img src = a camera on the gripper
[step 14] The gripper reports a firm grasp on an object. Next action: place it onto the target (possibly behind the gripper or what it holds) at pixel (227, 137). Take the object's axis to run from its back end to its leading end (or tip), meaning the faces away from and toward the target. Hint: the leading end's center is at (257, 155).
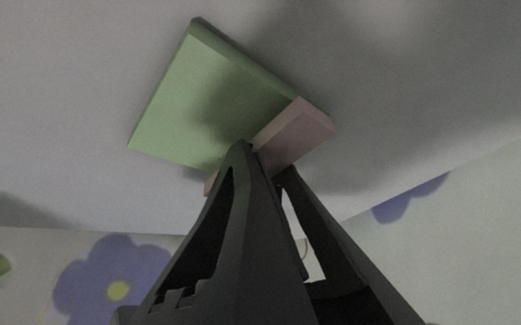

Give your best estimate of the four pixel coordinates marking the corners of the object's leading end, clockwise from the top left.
(204, 182), (299, 95), (331, 118), (232, 191)
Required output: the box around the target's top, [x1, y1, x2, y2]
[125, 31, 334, 183]
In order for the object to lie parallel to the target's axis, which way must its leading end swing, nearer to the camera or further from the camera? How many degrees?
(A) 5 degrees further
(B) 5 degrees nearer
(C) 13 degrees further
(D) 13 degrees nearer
B
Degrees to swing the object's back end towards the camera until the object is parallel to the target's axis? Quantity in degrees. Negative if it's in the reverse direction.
-5
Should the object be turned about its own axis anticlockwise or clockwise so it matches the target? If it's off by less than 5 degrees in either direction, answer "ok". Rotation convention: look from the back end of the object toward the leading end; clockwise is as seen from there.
ok
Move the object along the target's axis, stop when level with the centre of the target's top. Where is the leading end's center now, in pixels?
(257, 140)
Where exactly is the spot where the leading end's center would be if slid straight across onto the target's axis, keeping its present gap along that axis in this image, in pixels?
(226, 152)
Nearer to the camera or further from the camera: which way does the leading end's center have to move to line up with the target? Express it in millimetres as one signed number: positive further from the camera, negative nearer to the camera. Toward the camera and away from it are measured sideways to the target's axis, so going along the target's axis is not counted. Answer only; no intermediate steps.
-2
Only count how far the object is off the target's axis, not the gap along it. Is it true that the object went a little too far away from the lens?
Yes
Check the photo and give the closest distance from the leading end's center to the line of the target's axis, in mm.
16 mm
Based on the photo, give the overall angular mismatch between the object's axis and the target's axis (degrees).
5 degrees
